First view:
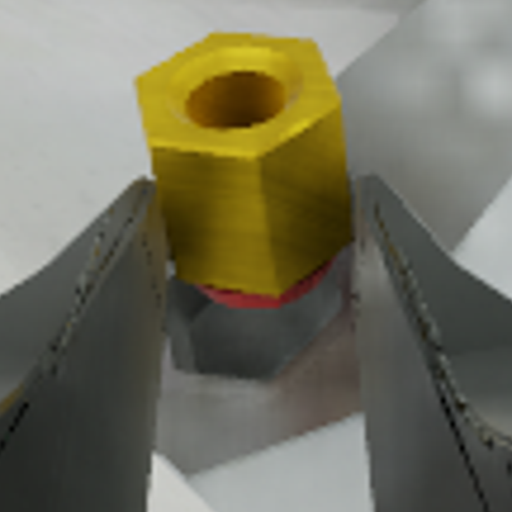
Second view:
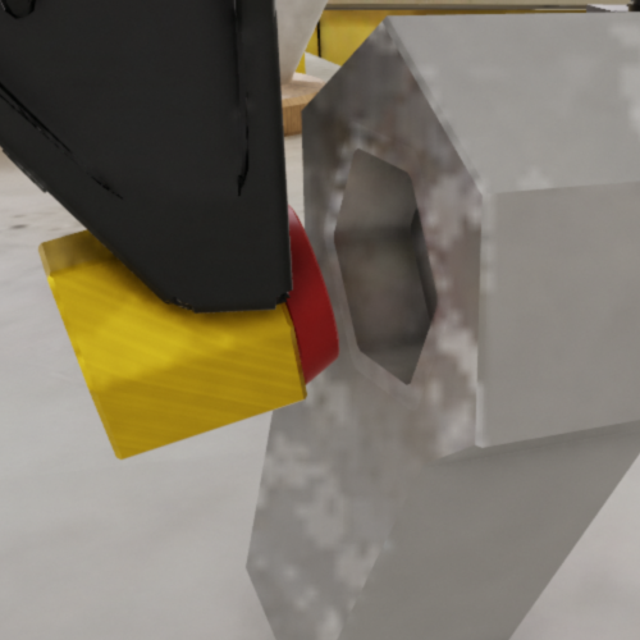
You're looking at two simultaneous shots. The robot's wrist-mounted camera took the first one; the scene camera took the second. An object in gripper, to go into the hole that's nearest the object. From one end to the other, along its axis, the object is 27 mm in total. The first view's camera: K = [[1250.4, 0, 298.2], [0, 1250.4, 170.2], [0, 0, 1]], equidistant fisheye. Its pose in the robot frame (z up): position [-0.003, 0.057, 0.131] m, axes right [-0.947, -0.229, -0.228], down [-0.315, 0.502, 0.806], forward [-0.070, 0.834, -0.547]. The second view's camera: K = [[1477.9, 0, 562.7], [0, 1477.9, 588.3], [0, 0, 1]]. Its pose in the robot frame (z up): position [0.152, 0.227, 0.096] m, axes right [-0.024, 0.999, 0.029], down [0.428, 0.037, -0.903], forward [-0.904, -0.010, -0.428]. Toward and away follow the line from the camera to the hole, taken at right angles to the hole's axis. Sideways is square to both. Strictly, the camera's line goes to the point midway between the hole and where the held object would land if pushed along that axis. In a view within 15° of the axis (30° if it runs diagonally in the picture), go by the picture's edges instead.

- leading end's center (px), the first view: (261, 258)
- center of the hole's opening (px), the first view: (247, 296)
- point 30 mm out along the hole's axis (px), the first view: (154, 160)
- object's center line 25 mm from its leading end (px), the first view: (236, 100)
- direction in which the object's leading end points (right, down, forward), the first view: [0.09, 0.76, 0.64]
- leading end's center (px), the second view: (312, 280)
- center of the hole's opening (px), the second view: (382, 267)
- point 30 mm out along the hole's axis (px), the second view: (117, 295)
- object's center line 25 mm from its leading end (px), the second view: (95, 348)
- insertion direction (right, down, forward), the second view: [0.85, -0.20, 0.48]
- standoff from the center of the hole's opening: 7 mm
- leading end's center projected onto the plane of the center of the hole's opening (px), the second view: (367, 274)
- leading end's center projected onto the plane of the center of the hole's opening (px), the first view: (279, 286)

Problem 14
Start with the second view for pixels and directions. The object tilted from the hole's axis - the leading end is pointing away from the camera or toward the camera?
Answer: toward

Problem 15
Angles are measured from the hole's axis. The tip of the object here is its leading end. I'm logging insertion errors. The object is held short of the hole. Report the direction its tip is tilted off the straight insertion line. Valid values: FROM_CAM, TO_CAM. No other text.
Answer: TO_CAM

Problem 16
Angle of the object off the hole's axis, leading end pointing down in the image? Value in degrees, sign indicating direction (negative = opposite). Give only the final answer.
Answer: -10.8

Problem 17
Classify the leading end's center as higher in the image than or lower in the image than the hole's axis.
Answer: lower

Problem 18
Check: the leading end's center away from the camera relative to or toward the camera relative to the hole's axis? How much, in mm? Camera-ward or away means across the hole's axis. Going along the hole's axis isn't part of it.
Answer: away, 4 mm

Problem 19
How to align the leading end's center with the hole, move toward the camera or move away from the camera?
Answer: toward

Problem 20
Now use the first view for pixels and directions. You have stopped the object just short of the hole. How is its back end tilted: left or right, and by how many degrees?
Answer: Right, 16.9°
